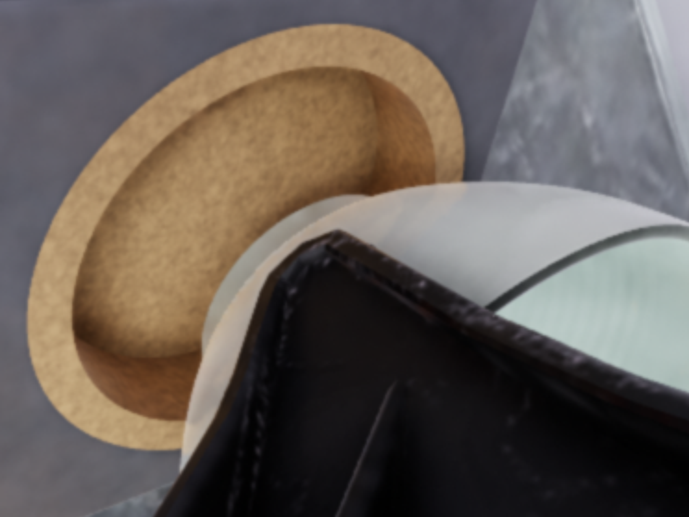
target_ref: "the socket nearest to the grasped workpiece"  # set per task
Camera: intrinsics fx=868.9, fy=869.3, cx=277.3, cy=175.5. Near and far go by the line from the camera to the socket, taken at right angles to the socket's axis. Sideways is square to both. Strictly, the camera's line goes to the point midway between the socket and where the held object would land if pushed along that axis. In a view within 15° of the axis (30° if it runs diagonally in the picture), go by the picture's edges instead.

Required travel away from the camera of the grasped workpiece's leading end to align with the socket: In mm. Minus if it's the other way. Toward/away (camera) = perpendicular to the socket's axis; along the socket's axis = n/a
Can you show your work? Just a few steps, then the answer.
Leading end at (310, 301), socket at (272, 259)
Gap along the axis ≈ 2.1 mm
Pushed straight in, it lands at (305, 295)
Its miss has a component of 48.9 px away from the camera
Scale that way ≈ 2.9 px/mm
Offset = 48.9 / 2.9 = 16.9 mm
Final answer: -16.9
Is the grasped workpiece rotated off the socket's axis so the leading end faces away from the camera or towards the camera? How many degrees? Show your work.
Leading end at (310, 301)
10 mm back along its center line: (337, 329)
If it were straight, that would be at (337, 329)
The difference has a component of 0.0 px away from the camera
At about 2.66 px/mm, that's 0.0 / 2.66 = 0.0 mm
Its tail end leans asin(0.0 / 10) = 0° that way
Final answer: 0°
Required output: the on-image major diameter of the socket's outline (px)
426
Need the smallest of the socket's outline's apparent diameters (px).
275
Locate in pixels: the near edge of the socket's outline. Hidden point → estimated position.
(162, 139)
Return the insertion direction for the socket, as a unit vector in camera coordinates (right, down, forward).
[-0.53, -0.50, 0.69]
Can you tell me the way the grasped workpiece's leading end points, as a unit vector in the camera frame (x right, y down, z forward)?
[-0.53, -0.50, 0.69]
